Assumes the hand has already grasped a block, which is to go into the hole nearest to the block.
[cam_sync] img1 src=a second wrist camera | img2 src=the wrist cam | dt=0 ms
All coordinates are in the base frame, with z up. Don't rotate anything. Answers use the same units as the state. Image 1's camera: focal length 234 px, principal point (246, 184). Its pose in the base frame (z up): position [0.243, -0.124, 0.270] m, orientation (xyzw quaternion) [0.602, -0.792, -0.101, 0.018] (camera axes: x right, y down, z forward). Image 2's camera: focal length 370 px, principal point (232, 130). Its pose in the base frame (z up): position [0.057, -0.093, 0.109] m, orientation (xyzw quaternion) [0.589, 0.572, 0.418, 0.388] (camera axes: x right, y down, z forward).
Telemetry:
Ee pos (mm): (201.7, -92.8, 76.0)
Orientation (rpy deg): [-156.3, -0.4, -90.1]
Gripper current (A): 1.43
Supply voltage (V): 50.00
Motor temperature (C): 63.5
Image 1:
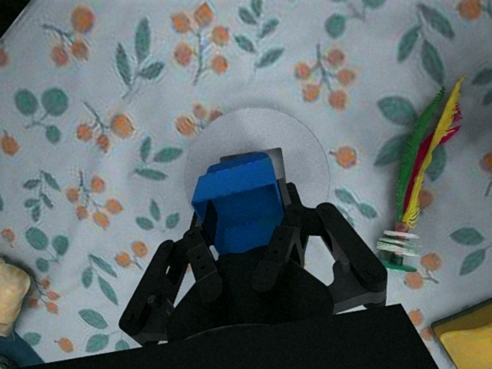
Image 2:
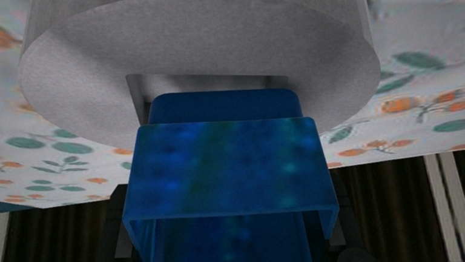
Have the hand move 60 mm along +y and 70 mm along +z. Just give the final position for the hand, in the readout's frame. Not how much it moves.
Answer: (201.7, -32.8, 146.0)
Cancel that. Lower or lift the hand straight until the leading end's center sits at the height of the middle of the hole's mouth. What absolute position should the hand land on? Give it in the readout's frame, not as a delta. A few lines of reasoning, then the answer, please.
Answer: Now at (201.7, -92.8, 76.0)
Move by (0.0, 0.0, -14.6)
x: 201.7 + 0.0 = 201.7
y: -92.8 + 0.0 = -92.8
z: 76.0 - 14.6 = 61.4
Answer: (201.7, -92.8, 61.4)
